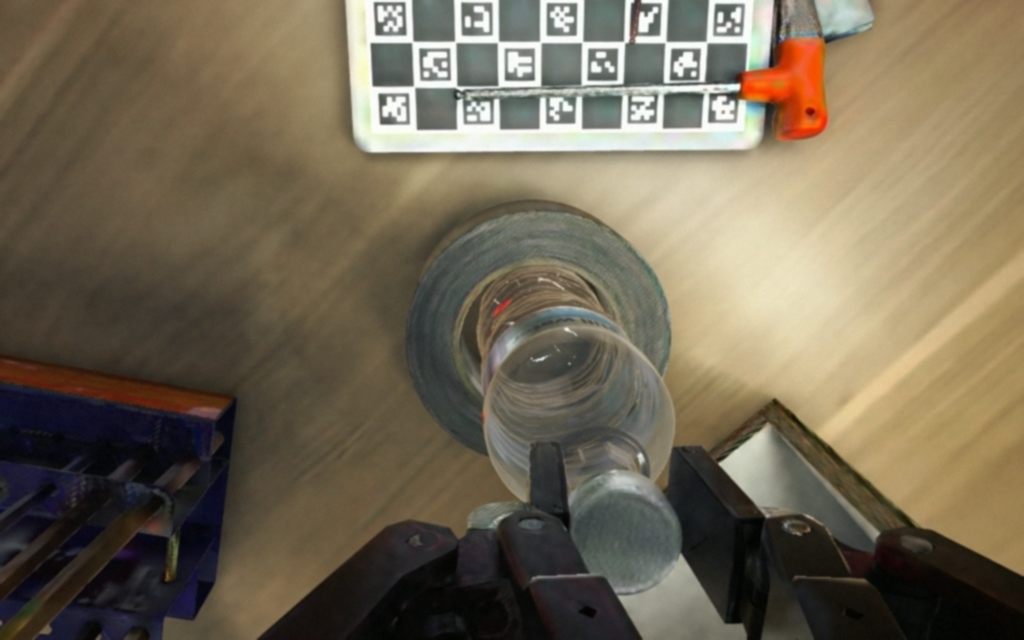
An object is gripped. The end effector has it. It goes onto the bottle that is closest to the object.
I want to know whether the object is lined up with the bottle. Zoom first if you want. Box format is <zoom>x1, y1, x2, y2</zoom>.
<zoom>520, 390, 770, 640</zoom>
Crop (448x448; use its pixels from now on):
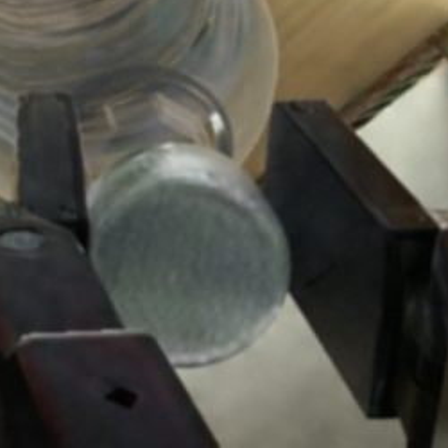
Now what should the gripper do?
Shift the object 6 mm away from the viewer. Then slide it straight on.
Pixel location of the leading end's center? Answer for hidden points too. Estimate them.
(172, 236)
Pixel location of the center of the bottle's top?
(149, 177)
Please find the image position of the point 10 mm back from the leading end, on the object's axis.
(188, 277)
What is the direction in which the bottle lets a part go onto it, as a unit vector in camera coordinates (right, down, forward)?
[-0.05, -0.26, 0.97]
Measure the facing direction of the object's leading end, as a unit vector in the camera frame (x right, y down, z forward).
[-0.05, -0.22, 0.97]
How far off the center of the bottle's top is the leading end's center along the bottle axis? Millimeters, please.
27 mm
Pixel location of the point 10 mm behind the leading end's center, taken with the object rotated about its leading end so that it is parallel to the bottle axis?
(188, 280)
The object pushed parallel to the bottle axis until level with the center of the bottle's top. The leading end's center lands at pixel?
(138, 142)
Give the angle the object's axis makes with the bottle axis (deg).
2.2°
